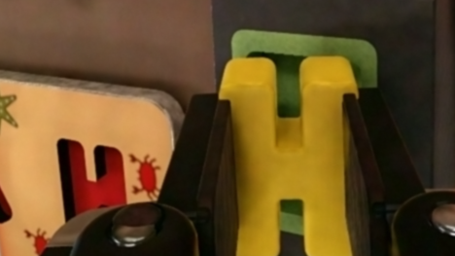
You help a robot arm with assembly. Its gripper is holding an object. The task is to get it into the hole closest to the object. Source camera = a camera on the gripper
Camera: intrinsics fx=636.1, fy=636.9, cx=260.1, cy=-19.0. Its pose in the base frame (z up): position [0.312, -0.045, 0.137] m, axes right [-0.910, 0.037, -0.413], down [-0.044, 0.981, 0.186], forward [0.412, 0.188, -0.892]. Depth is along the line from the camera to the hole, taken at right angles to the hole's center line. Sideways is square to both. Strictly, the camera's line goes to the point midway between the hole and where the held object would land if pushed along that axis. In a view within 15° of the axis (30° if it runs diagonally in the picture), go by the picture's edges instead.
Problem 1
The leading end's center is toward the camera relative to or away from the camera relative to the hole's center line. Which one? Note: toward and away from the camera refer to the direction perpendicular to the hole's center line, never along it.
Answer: Toward

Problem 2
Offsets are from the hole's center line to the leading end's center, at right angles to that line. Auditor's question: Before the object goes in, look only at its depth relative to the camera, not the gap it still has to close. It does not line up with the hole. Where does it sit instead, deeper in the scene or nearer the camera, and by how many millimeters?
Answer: Nearer the camera, 1.5 mm

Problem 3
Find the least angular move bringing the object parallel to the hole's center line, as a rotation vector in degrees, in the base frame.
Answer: [2, 22, 0]

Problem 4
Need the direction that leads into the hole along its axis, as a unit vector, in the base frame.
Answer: [0.00, 0.00, -1.00]

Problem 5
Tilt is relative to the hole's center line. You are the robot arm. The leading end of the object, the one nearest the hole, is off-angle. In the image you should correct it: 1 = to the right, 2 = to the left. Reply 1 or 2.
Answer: 1

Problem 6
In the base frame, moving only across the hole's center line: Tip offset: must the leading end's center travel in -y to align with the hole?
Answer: No

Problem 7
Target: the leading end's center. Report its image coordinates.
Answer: (289, 140)

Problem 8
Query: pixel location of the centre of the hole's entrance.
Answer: (302, 138)

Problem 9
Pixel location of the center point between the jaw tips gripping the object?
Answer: (289, 146)

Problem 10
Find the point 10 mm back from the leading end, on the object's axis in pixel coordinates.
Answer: (290, 167)

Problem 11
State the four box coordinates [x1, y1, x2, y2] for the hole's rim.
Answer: [245, 50, 362, 228]

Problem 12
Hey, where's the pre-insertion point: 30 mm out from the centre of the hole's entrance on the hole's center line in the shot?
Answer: (231, 220)

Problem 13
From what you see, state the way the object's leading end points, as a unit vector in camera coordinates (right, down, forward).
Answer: [0.03, -0.21, 0.98]

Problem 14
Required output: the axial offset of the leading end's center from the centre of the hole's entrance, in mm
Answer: 5.9 mm

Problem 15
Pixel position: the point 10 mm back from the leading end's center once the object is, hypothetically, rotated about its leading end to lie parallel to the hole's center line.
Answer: (267, 164)

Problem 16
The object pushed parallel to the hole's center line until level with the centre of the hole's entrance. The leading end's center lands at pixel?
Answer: (301, 127)

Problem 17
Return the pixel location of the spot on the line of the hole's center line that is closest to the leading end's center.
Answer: (291, 151)
